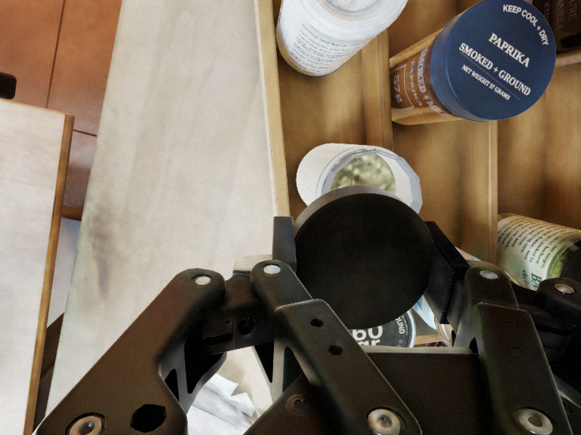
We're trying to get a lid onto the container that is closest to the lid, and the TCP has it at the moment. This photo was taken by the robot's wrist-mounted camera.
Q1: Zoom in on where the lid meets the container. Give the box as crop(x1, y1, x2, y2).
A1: crop(240, 80, 560, 400)
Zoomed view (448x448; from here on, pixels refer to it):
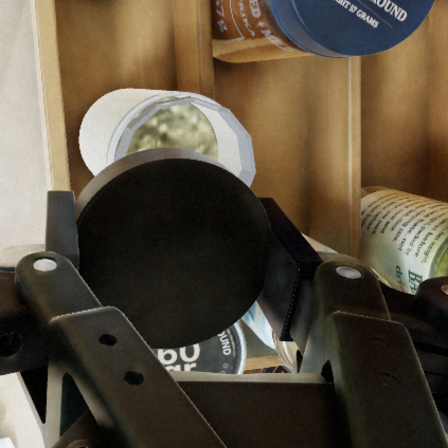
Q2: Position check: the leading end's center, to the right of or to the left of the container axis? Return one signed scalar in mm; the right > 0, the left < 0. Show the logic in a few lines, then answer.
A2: Leading end at x=161, y=240, container at x=187, y=168
Gap along the axis ≈ 33.8 mm
Pushed straight on, it lands at x=136, y=213
Its miss has a component of 50.0 px to the left
Scale that way ≈ 3.11 px/mm
Offset = 50.0 / 3.11 = 16.1 mm
Answer: -16.1
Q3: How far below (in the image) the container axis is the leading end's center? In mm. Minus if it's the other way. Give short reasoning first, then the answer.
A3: Leading end at x=161, y=240, container at x=187, y=168
Gap along the axis ≈ 33.8 mm
Pushed straight on, it lands at x=136, y=213
Its miss has a component of 44.3 px toward the bottom of the picture
Scale that way ≈ 3.1 px/mm
Offset = 44.3 / 3.1 = 14.3 mm
Answer: 14.3
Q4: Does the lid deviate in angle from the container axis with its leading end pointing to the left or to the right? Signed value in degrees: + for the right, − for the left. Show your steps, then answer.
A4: Leading end at x=161, y=240
10 mm back along its center line: x=169, y=255
If it were straight, that would be at x=170, y=251
The difference has a component of 1.3 px to the left
At about 3.98 px/mm, that's 1.3 / 3.98 = 0.3 mm
Its rear end leans asin(0.3 / 10) = 2° that way, so its leading end points to the right
Answer: 2
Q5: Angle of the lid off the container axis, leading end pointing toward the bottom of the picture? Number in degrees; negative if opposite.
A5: -6
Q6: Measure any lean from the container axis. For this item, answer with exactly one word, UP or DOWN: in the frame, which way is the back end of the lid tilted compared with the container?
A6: DOWN
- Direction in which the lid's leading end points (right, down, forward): [-0.05, -0.29, 0.96]
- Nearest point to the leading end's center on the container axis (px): x=223, y=186
